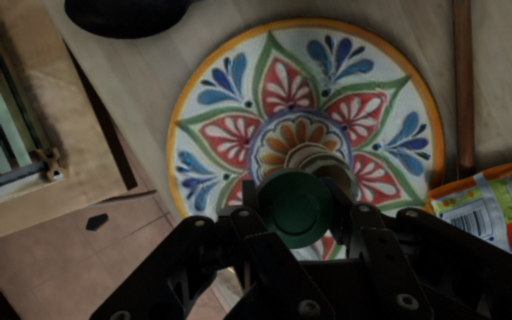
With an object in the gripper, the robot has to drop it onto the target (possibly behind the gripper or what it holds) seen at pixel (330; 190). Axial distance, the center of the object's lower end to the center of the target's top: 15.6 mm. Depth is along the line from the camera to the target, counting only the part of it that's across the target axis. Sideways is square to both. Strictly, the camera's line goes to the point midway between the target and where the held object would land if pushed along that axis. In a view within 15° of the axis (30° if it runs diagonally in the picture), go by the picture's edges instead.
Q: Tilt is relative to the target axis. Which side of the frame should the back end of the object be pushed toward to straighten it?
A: Left

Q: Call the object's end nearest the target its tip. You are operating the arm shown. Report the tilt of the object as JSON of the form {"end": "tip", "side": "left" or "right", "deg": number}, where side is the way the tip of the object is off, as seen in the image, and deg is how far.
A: {"end": "tip", "side": "left", "deg": 3}

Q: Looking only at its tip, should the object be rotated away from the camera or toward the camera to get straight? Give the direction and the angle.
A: Away from the camera, 4°
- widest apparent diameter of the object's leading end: 72 px
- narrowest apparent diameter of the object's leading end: 68 px
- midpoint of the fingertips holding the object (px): (285, 192)
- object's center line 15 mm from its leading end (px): (294, 211)
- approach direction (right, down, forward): [0.03, -0.14, 0.99]
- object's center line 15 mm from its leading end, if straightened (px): (291, 211)
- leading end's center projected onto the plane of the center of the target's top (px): (287, 195)
